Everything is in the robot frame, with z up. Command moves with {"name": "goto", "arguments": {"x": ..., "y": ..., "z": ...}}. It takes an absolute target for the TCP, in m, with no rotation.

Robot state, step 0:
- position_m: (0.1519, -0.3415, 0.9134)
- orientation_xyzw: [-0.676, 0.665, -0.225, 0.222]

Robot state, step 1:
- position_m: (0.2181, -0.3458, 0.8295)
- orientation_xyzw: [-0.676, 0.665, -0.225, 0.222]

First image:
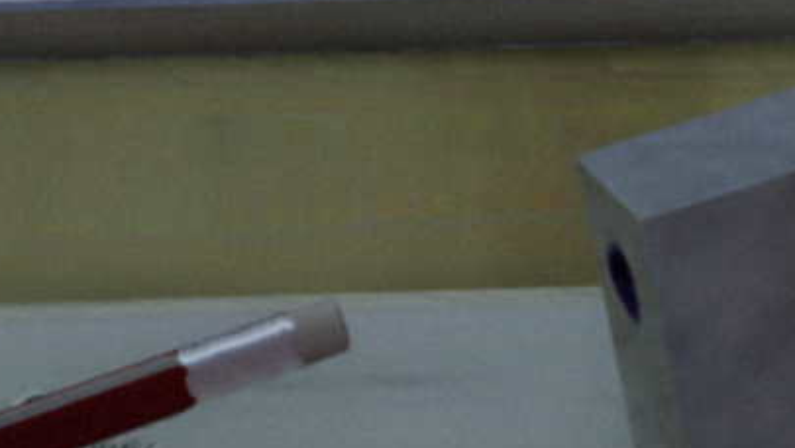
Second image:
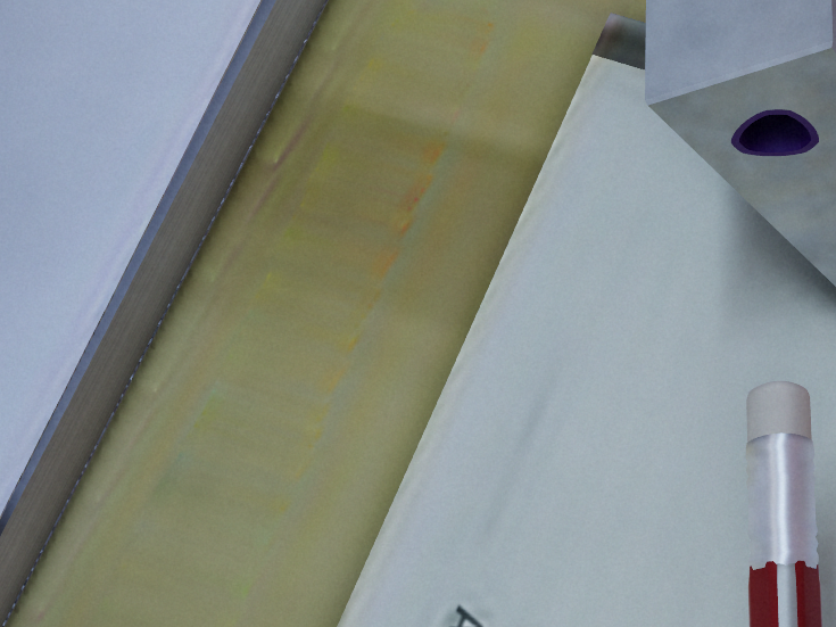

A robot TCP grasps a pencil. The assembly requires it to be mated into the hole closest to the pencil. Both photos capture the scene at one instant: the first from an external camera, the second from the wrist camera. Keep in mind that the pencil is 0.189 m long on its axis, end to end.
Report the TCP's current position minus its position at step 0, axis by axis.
(0.0662, -0.0043, -0.0839)
